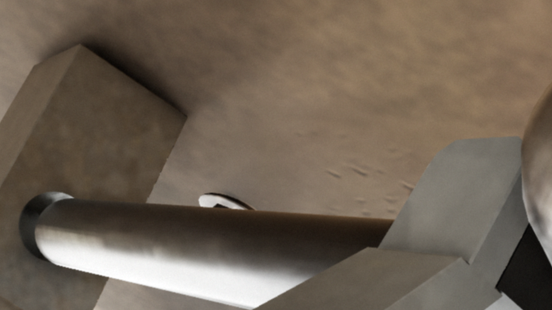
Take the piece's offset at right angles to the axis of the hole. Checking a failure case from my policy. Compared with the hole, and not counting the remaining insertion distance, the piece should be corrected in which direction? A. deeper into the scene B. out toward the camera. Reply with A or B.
B
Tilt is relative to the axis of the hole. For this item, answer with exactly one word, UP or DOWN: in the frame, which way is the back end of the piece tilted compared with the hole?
DOWN
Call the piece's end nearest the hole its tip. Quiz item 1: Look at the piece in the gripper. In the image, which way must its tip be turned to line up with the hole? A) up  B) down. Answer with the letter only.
B
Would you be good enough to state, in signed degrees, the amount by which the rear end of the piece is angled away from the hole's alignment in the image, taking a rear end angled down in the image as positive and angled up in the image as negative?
+6°
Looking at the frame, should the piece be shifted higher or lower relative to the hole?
Higher
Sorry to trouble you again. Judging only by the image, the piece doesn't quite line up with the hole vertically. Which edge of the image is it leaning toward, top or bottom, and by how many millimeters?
Bottom, 2.4 mm
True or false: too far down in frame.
True
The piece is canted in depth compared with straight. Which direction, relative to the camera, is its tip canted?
Away from the camera
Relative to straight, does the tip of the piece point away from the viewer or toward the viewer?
away
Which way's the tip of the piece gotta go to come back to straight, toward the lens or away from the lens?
Toward
